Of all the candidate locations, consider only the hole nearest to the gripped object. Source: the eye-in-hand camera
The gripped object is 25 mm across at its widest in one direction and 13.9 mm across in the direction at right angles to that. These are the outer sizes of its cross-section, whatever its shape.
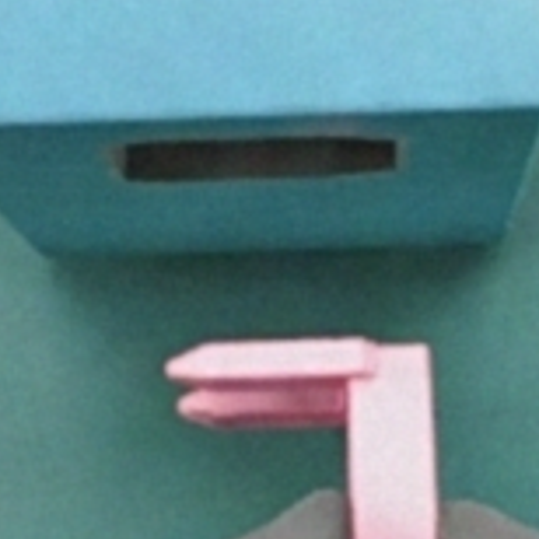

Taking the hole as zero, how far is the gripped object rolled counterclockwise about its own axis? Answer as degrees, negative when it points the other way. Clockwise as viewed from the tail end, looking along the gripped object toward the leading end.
0

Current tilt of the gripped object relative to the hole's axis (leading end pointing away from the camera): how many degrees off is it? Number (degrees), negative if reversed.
16

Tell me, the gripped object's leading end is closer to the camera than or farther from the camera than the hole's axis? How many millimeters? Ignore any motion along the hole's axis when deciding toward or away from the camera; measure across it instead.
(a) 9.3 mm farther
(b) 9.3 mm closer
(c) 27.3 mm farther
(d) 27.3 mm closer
a

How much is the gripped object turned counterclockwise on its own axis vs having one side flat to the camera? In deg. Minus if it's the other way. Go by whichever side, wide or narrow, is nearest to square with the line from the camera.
2

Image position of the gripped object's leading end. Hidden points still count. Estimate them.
[300, 369]

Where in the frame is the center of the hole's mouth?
[255, 159]

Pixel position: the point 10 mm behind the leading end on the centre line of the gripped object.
[302, 465]

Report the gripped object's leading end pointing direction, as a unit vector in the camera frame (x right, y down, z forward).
[-0.04, -0.89, 0.45]

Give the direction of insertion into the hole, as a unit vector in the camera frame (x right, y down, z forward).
[-0.03, -0.98, 0.19]

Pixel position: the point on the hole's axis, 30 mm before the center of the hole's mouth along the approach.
[262, 473]

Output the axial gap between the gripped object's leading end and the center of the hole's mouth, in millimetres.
19.2 mm

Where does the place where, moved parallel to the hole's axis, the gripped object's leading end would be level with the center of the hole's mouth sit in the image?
[296, 182]

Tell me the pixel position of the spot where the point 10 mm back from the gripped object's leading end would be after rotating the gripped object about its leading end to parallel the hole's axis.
[303, 470]
